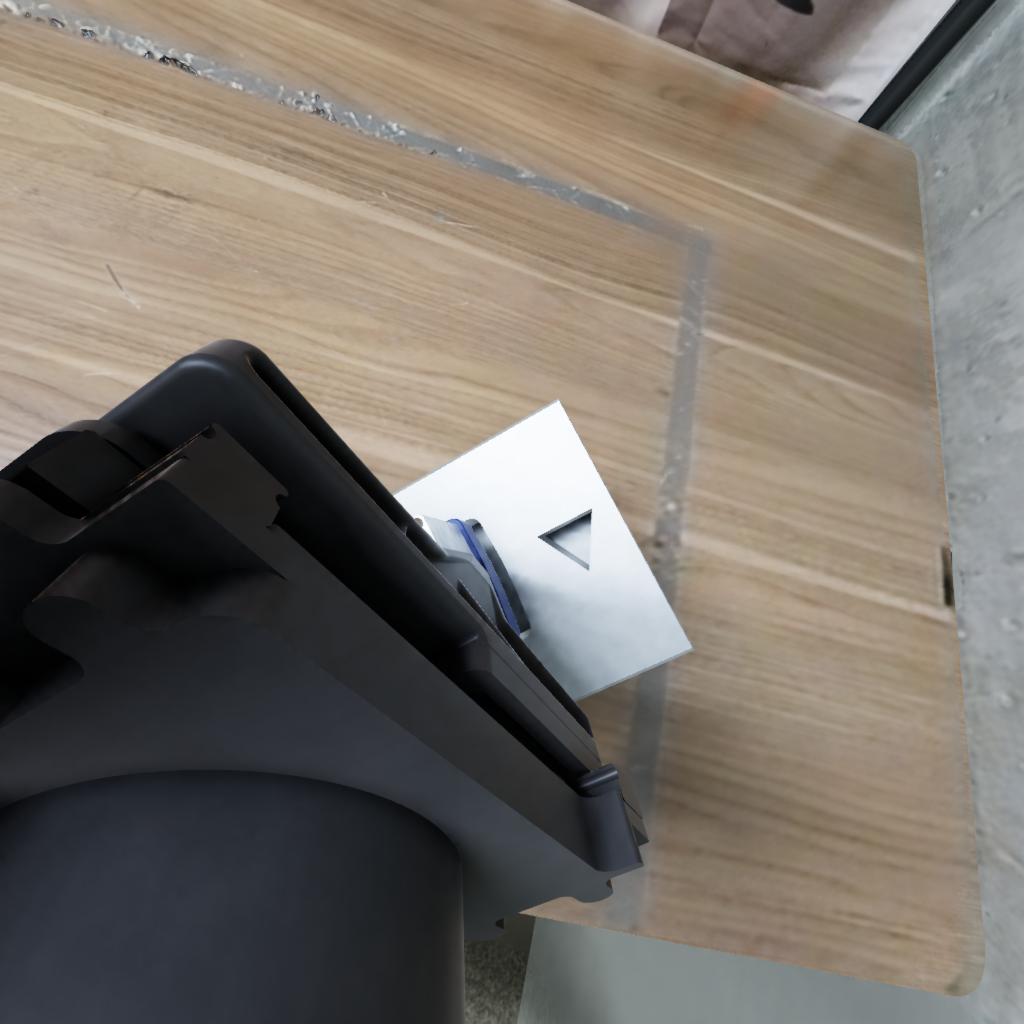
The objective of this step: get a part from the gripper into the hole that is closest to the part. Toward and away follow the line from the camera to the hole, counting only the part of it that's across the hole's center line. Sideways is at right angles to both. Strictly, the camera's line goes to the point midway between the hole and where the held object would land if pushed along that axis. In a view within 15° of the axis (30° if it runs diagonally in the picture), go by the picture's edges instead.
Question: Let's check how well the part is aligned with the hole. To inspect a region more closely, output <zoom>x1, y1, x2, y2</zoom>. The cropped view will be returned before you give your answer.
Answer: <zoom>320, 440, 610, 730</zoom>
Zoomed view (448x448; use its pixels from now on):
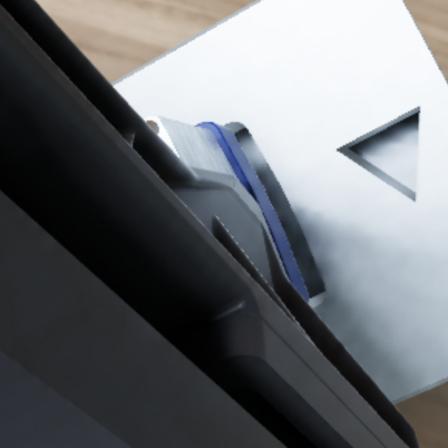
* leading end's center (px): [230, 232]
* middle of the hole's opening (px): [243, 227]
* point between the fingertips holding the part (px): [190, 218]
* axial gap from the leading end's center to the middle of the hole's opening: 0.0059 m
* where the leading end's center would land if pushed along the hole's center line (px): [237, 229]
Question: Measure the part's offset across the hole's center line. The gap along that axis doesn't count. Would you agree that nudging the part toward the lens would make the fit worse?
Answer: No
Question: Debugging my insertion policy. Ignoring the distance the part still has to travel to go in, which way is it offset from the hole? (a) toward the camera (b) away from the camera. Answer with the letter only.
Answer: b
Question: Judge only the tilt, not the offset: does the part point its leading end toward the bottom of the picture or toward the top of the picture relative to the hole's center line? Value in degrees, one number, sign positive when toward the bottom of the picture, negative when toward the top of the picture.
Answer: 7
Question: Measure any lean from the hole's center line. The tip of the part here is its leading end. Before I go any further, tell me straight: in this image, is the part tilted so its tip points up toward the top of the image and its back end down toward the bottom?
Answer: No
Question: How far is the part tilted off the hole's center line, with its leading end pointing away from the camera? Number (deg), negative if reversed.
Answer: -1
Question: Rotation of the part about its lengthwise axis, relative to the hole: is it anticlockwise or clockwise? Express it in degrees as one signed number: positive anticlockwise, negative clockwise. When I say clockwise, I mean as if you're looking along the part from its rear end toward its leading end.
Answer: 1
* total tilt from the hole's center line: 7°
